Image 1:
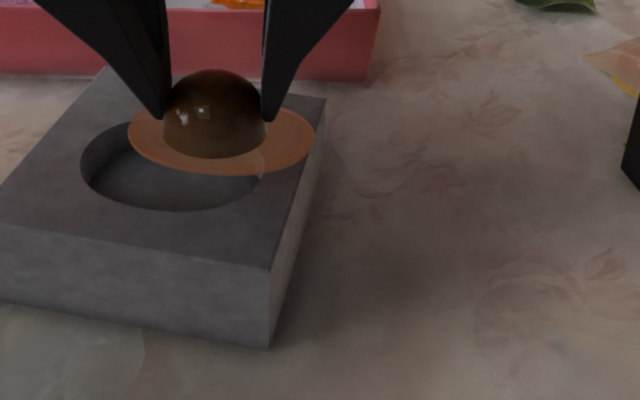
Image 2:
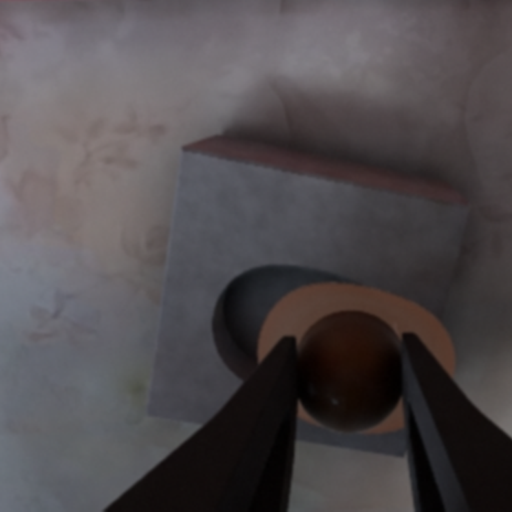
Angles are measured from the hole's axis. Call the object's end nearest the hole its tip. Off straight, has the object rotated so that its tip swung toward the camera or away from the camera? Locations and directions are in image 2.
Away from the camera
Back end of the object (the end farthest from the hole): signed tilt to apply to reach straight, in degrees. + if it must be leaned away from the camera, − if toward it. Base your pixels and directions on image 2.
4.5°
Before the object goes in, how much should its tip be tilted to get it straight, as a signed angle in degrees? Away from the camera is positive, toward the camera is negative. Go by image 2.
-4.5°
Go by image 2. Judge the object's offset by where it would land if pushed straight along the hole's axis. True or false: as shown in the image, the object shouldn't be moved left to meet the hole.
False
